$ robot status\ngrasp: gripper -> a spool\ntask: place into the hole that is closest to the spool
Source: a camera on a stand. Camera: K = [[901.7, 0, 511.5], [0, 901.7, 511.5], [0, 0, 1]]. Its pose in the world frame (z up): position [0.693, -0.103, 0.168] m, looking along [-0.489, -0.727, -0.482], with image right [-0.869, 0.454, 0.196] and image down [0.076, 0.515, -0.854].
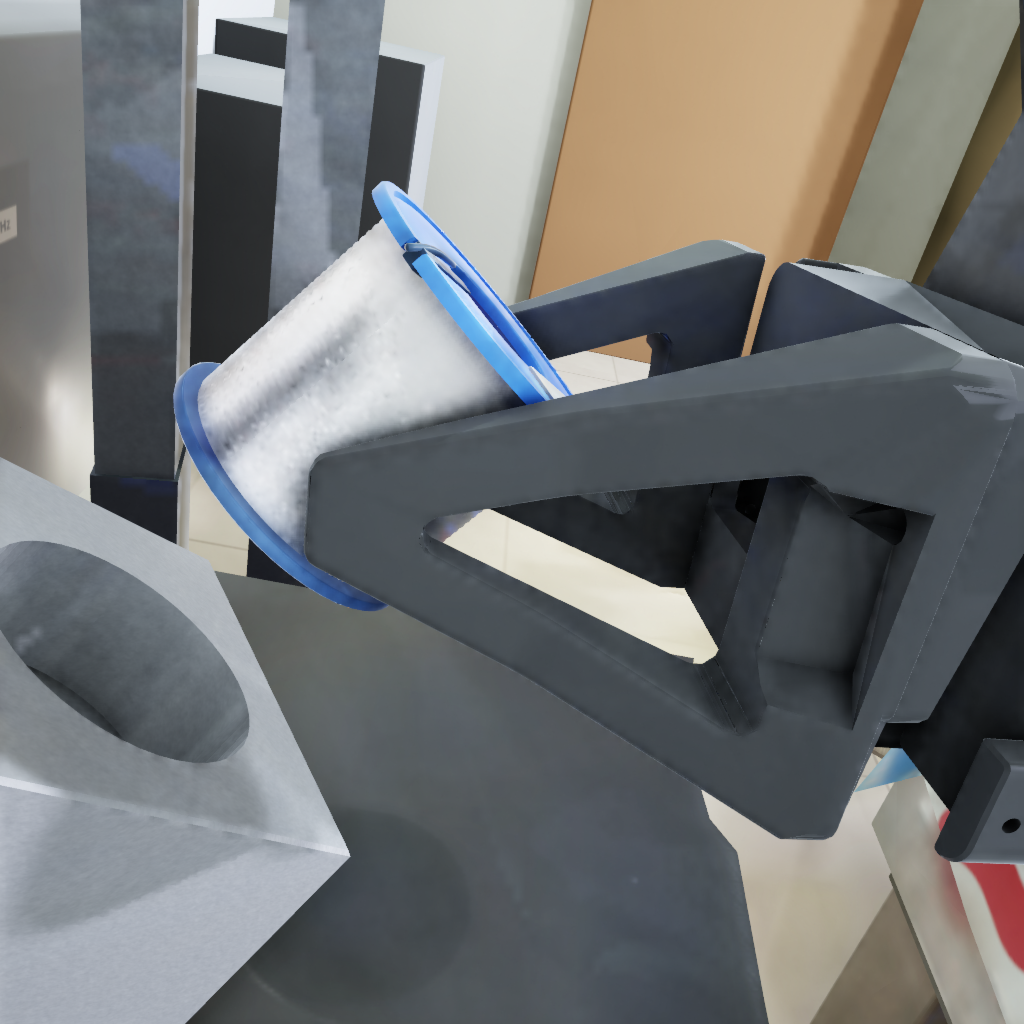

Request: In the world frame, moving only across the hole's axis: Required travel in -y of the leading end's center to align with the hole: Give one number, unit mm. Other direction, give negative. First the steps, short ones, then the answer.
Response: Move right ≈ -1.9 mm, along [-0.67, 0.53, -0.53]
Move away from the camera ≈ 3.0 mm, along [-0.41, -0.85, -0.33]
y: -1.9 × 0.53 + 3.0 × -0.85 = -3.6 mm
Answer: 3.6

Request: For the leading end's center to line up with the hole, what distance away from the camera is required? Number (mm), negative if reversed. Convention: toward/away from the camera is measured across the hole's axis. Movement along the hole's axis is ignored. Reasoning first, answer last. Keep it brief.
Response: Leading end at (294, 488), hole at (129, 646)
Gap along the axis ≈ 38.2 mm
Pushed straight in, it lands at (132, 660)
Its miss has a component of 8.8 px towards the camera
Scale that way ≈ 2.92 px/mm
Offset = 8.8 / 2.92 = 3.0 mm
Answer: 3.0

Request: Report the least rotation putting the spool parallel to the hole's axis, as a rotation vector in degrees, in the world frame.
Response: [9, 0, 7]

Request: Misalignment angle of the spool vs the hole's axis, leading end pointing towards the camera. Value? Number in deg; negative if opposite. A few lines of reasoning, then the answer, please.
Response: If it were straight, the spool would be seen about 78° from end-on
It's seen about 68° from end-on
Its back end leans 78 - 68 = 10° towards the camera, so its leading end points away from the camera
Answer: -10

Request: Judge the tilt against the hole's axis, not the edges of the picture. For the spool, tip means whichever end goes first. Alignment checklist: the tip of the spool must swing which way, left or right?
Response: right

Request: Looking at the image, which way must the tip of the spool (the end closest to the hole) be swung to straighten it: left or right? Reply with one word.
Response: right

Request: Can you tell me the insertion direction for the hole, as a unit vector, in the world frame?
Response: [0.62, 0.00, -0.78]
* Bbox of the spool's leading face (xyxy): [171, 370, 396, 612]
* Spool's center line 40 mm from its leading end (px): (490, 323)
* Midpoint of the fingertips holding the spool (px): (322, 442)
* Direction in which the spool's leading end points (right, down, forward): [-0.77, 0.60, 0.21]
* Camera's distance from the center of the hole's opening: 16.1 cm
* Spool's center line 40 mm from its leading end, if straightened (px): (470, 301)
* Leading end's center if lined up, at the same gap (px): (288, 477)
